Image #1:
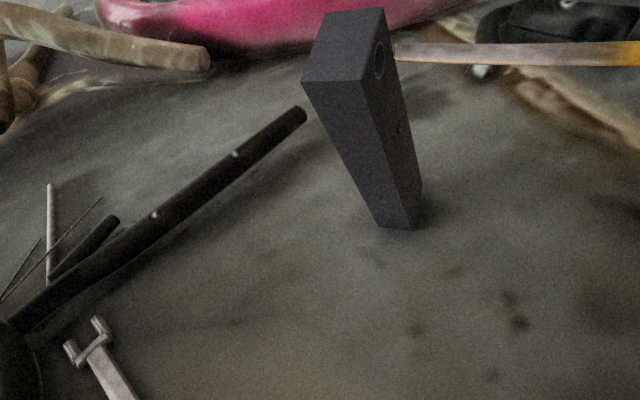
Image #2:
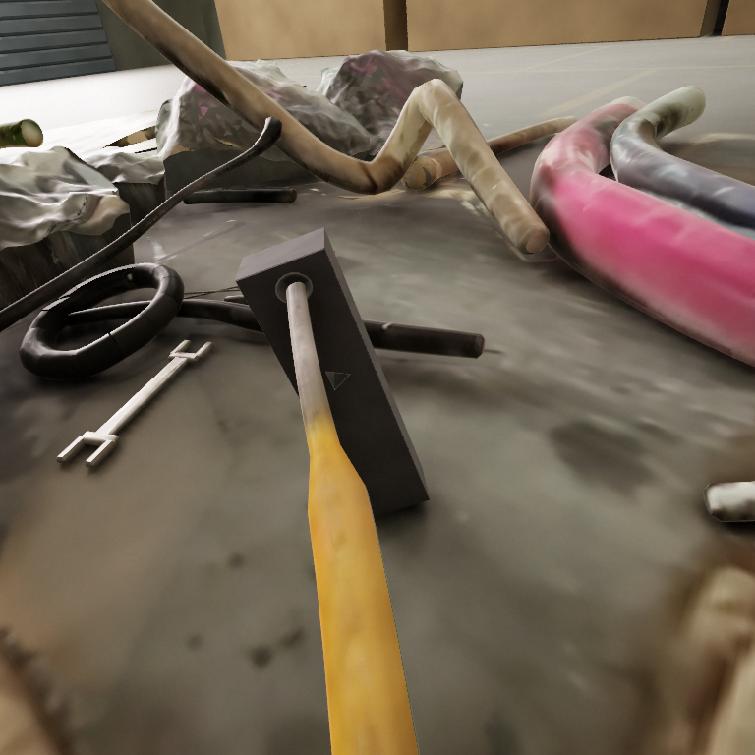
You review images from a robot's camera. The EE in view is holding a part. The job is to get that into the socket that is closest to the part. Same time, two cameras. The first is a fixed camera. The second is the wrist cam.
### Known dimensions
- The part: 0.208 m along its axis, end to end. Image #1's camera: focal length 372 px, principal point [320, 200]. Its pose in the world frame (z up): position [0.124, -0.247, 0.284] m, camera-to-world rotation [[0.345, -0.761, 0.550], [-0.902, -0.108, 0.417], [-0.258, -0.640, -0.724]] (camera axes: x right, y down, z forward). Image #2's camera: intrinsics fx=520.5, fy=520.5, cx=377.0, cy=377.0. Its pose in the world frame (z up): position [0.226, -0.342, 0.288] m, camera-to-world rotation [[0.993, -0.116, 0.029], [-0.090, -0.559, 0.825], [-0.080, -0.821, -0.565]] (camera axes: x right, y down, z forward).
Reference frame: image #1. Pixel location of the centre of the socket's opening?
[379, 60]
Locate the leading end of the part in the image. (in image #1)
[393, 51]
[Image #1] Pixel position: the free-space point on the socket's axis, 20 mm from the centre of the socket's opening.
[459, 56]
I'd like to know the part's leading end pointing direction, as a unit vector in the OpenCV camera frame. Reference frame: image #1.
[-0.96, -0.13, 0.24]
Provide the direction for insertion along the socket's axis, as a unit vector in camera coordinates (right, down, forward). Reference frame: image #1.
[-0.90, -0.11, 0.42]
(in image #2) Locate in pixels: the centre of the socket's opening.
[294, 288]
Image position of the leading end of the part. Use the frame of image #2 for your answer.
[295, 287]
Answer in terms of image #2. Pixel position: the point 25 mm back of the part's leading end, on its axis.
[305, 351]
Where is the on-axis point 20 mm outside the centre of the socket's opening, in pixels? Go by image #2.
[290, 325]
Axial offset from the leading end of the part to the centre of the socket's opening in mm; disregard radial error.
3.8 mm
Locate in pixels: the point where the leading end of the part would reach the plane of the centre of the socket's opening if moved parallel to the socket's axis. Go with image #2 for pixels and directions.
[296, 281]
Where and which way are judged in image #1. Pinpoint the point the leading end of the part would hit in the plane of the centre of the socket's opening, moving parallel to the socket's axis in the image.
[379, 52]
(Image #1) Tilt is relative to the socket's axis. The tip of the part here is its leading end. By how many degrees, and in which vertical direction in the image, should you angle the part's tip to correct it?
5° down
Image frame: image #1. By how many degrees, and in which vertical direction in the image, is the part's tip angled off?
5° up
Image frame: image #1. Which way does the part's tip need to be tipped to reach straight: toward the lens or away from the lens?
Away from the lens, by 10°.
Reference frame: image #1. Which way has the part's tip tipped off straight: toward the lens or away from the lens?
Toward the lens, by 10°.
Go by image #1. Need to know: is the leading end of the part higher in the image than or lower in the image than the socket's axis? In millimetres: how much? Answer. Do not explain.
higher, 2.0 mm
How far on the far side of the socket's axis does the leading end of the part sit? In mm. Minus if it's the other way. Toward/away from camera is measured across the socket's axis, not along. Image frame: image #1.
-0.1
